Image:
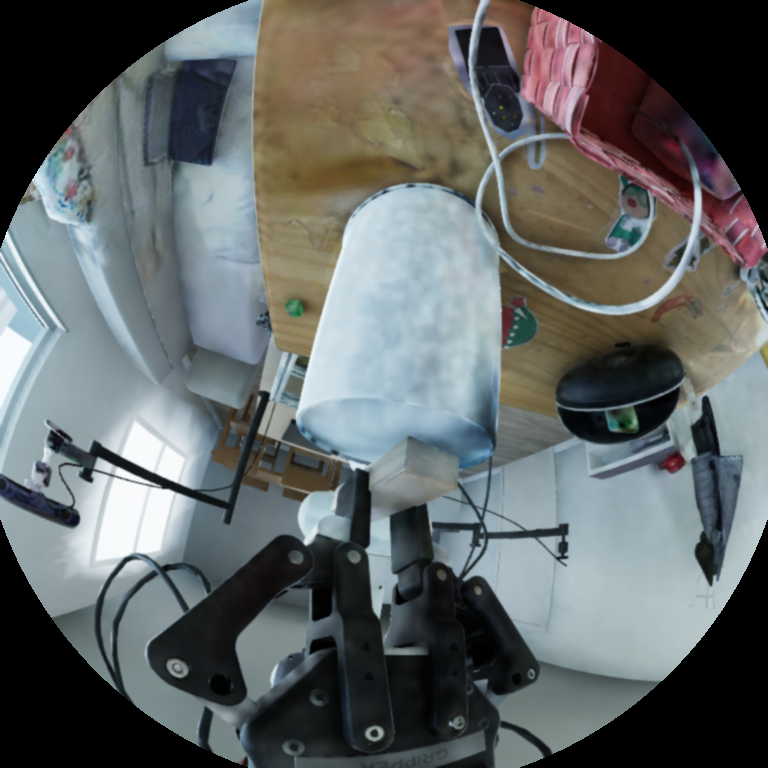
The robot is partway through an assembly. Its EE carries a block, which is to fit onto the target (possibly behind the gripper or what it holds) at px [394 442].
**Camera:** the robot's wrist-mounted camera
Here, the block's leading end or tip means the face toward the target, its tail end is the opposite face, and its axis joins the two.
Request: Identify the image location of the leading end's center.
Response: [386, 476]
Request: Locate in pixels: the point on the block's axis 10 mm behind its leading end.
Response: [383, 495]
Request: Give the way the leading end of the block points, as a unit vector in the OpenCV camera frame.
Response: [0.16, -0.71, 0.68]
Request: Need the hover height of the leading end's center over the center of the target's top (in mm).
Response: 10
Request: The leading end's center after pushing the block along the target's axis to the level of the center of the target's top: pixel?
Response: [389, 457]
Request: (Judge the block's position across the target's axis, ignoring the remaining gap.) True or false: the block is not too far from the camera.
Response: False
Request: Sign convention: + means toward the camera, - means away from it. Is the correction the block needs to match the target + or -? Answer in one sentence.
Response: The correction is +.
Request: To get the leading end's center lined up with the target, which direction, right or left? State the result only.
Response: Right
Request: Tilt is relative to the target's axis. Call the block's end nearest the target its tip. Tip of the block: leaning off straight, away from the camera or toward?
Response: Away
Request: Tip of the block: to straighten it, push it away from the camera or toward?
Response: Toward
